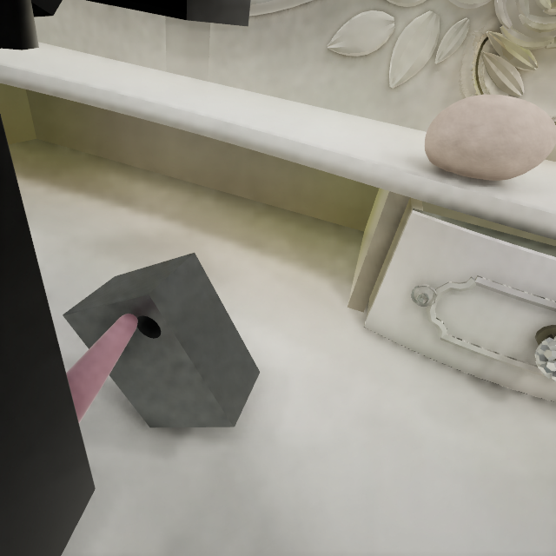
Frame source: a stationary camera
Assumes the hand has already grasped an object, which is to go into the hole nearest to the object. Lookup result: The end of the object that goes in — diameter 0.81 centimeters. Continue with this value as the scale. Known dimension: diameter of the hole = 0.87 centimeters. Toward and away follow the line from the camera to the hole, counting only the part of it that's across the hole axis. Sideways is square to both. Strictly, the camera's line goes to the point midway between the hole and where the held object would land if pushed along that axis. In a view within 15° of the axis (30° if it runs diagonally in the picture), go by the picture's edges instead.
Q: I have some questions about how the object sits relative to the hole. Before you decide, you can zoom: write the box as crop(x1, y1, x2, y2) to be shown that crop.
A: crop(0, 250, 180, 430)
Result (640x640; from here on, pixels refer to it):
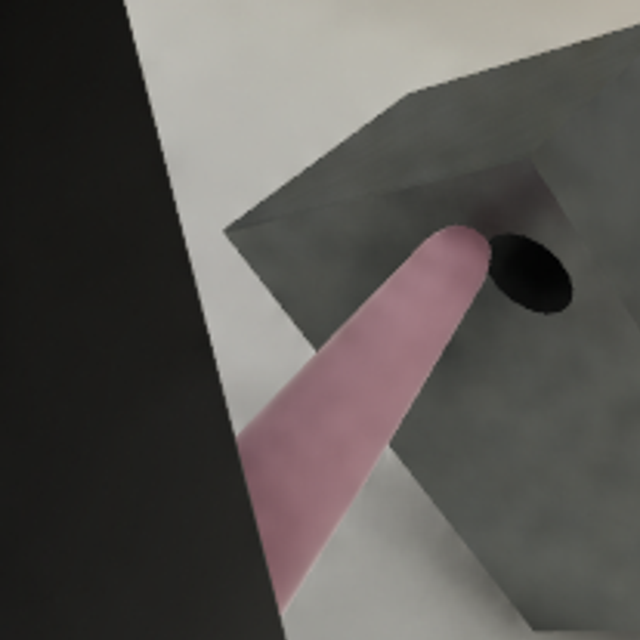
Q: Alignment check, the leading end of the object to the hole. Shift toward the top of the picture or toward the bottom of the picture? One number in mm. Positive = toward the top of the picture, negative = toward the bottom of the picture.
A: -5.5
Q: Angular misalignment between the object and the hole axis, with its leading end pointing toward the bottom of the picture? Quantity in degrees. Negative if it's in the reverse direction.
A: -7
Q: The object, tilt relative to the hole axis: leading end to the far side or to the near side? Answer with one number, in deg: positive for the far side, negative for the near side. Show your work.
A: If it were straight, the object would be seen about 55° from end-on
It's seen about 47° from end-on
Its tail end leans 55 - 47 = 8° to the near side, so its leading end points to the far side
=> 8
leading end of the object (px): (470, 239)
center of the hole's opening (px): (528, 274)
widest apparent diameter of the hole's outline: 102 px
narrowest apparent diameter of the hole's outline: 62 px
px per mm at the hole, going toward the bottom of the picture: 11.7
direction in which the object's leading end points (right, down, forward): [0.11, -0.51, 0.85]
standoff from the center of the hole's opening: 1.2 mm
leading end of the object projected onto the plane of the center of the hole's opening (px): (479, 231)
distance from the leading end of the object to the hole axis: 5.5 mm
